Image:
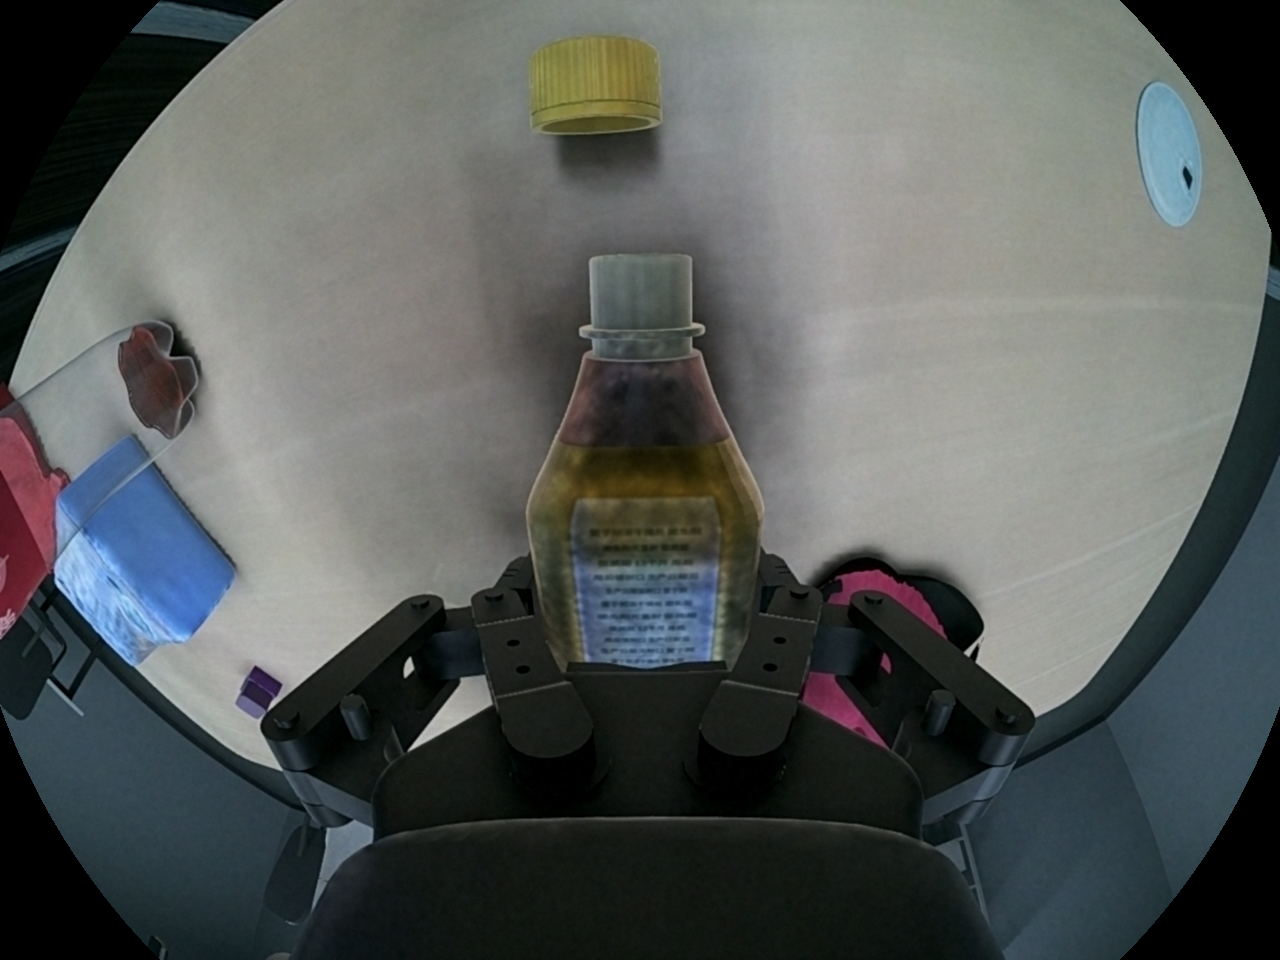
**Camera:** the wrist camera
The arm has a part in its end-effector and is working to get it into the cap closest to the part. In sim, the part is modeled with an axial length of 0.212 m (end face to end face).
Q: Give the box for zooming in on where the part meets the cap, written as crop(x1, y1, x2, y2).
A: crop(320, 0, 990, 670)
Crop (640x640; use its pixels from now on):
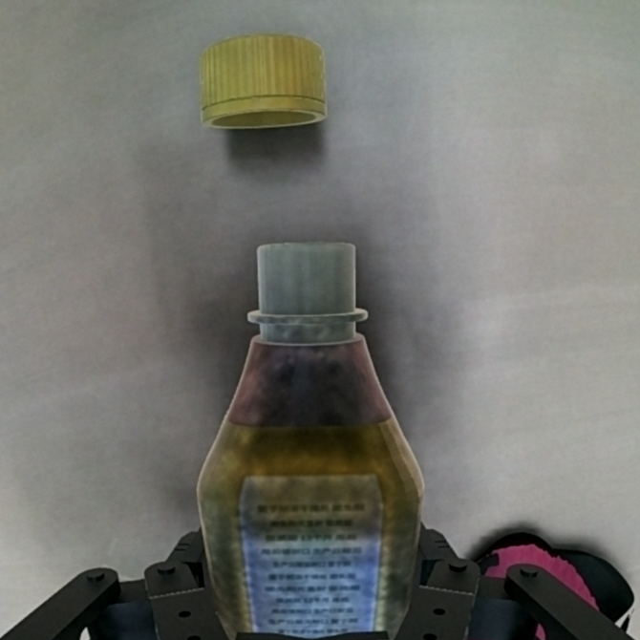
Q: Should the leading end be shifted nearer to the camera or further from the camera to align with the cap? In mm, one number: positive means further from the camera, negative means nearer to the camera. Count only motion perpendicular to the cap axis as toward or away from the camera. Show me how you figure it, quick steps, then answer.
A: Leading end at (306, 245), cap at (264, 119)
Gap along the axis ≈ 34.2 mm
Pushed straight in, it lands at (302, 119)
Its miss has a component of 1.2 px further from the camera
Scale that way ≈ 0.58 px/mm
Offset = 1.2 / 0.58 = 2.1 mm
=> -2.1
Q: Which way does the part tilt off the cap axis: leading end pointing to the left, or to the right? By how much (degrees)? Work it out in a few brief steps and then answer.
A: Leading end at (306, 245)
50 mm back along its center line: (309, 423)
If it were straight, that would be at (310, 410)
The difference has a component of 2.1 px to the left
At about 3.37 px/mm, that's 2.1 / 3.37 = 0.6 mm
Its back end leans asin(0.6 / 50) = 1° that way, so its leading end points to the right
=> Right, 1°
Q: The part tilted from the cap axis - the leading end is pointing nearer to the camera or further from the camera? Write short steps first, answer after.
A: If it were straight, the part would be seen about 97° from end-on
It's seen about 87° from end-on
Its back end leans 97 - 87 = 10° nearer to the camera, so its leading end points further from the camera
=> Further
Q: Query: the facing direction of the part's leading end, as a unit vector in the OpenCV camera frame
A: [-0.02, -0.91, -0.41]
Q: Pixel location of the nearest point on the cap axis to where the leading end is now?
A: (269, 247)
